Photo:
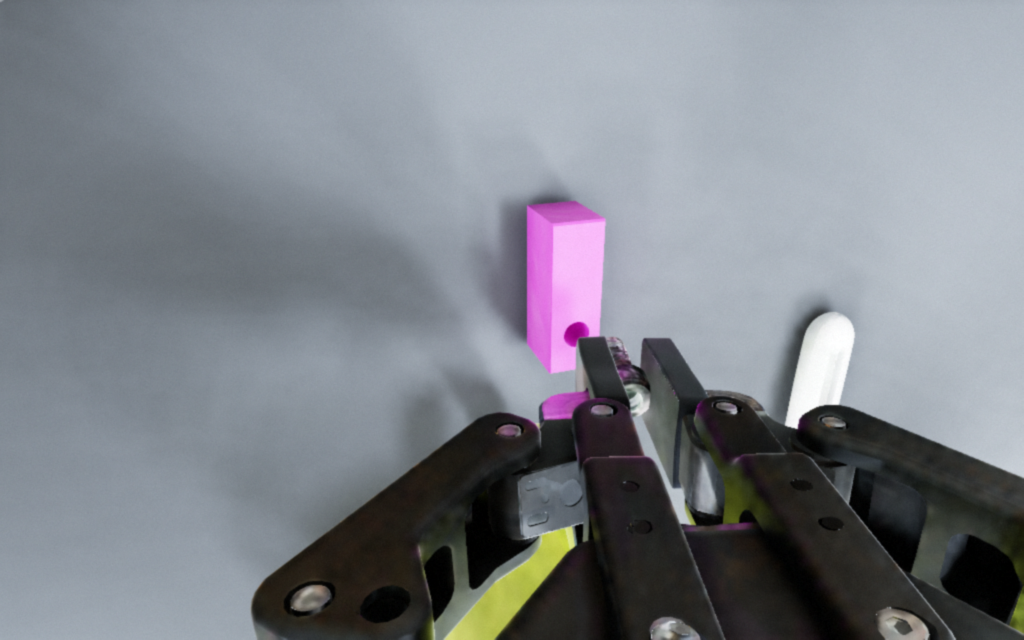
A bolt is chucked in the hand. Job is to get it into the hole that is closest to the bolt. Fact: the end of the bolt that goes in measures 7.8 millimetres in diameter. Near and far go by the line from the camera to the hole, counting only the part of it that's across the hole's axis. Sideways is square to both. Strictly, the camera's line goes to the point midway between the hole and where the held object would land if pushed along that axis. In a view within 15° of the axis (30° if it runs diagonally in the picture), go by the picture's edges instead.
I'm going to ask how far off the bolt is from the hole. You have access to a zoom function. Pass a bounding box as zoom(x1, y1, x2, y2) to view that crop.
zoom(540, 270, 680, 410)
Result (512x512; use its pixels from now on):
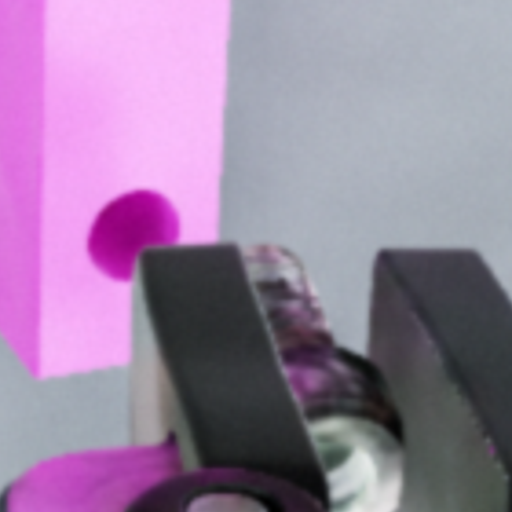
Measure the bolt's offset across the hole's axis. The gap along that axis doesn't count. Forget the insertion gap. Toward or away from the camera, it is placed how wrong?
Too much toward the camera
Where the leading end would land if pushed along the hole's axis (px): (162, 191)
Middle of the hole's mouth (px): (134, 235)
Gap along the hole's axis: 19 mm
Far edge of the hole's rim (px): (163, 265)
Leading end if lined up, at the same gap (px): (227, 334)
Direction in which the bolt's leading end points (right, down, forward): [-0.06, -0.52, 0.85]
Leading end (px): (258, 286)
